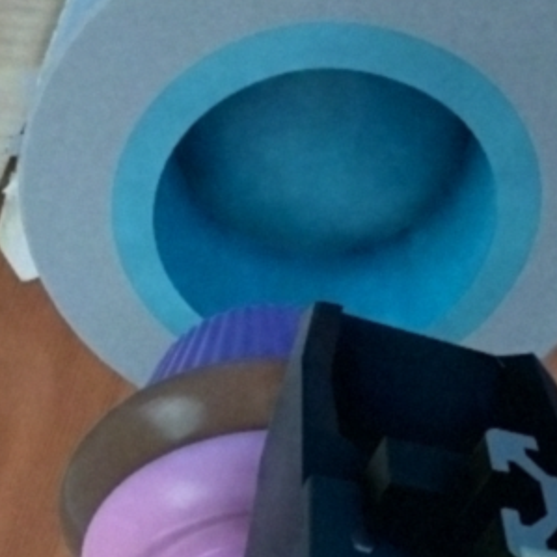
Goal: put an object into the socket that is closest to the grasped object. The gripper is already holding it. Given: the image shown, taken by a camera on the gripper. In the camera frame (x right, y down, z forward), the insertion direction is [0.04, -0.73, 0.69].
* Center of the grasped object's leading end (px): (267,385)
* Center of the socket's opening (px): (324,230)
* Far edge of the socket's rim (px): (321,358)
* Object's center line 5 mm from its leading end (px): (269,411)
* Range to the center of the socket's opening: 16.0 cm
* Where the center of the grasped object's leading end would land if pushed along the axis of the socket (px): (271,248)
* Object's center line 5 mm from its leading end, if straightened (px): (266,411)
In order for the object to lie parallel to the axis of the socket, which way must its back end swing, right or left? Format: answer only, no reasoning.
Left
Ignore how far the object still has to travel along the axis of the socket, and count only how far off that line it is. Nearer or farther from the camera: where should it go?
nearer
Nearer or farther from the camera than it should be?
farther
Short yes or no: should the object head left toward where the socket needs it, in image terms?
No
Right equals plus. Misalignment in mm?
-8.2 mm
